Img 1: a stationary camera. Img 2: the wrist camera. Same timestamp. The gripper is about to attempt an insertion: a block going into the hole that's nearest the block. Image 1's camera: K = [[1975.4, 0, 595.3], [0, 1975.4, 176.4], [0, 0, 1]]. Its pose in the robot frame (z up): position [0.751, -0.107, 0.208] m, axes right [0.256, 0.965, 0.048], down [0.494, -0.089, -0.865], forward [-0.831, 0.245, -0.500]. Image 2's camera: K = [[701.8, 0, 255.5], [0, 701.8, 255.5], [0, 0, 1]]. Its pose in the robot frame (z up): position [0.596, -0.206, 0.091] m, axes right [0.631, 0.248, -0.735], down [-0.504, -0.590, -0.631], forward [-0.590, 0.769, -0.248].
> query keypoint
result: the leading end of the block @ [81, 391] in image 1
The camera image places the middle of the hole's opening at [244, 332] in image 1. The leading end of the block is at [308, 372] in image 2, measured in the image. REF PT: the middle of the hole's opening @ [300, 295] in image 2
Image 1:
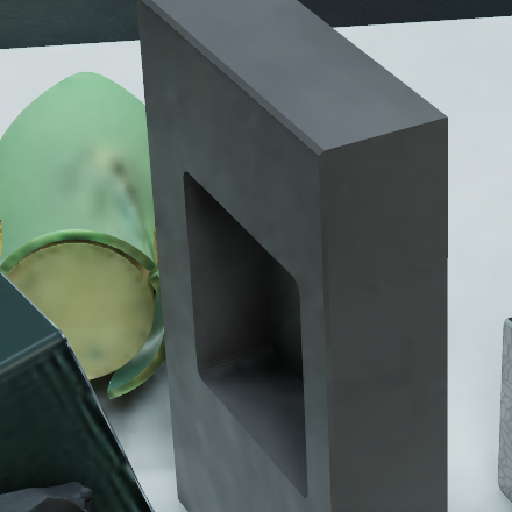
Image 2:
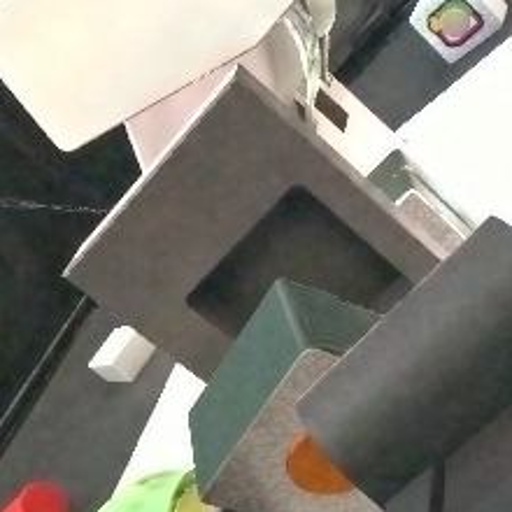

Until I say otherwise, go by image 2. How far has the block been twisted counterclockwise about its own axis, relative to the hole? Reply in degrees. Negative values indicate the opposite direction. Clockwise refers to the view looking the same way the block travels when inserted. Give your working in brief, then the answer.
Across its leading end, its midline runs from [261, 436] to [359, 302]
Matched to the hole, that would run from [246, 430] to [374, 310]
So it's rolled about 12° counterclockwise
=> 12

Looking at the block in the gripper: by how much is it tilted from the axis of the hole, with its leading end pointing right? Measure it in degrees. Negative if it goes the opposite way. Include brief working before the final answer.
Leading end at [308, 372]
10 mm back along its center line: [321, 408]
If it were straight, that would be at [310, 402]
The difference has a component of 10.3 px right
At about 5.45 px/mm, that's 10.3 / 5.45 = 1.9 mm
Its tail end leans asin(1.9 / 10) = 11° that way, so its leading end points left
=> -11

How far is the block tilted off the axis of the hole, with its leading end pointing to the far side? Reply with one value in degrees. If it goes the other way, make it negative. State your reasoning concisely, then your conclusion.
Leading end at [308, 372]
10 mm back along its center line: [321, 408]
If it were straight, that would be at [310, 402]
The difference has a component of 8.4 px to the far side
At about 4.57 px/mm, that's 8.4 / 4.57 = 1.8 mm
Its tail end leans asin(1.8 / 10) = 10° that way, so its leading end points to the near side
=> -10

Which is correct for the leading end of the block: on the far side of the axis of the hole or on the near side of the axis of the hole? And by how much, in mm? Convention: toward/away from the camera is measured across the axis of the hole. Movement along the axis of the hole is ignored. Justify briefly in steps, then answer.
Image 2: leading end at [308, 372], hole at [300, 295]
Image 1: leading end at [81, 391], hole at [244, 332]
Let g be the gap along the axis, d the offset away from image 2's camera, and s the offset to the right in image 2
s ≈ 0.0 mm
In image 2 it looks 15.1 mm out along the axis: 0.44 g + 0.9 d = 15.1
In image 1 it looks 24.7 mm out along the axis: 0.94 g + 0.33 d - 0.07 s = 24.7
Solving: g = 24.6 mm, d = 4.7 mm
=> 4.7 mm to the far side
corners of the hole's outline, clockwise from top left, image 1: [182, 166], [299, 282], [308, 502], [197, 375]
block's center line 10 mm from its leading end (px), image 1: [18, 427]
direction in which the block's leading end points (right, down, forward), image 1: [0.79, -0.48, 0.38]
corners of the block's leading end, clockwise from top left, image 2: [277, 269], [432, 331], [332, 456], [182, 414]
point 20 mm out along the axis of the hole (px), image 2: [304, 339]
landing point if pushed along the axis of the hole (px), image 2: [302, 314]
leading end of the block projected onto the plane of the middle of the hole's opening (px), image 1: [236, 342]

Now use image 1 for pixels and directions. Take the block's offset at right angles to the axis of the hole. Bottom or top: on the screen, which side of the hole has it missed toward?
bottom

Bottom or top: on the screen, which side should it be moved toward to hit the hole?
top
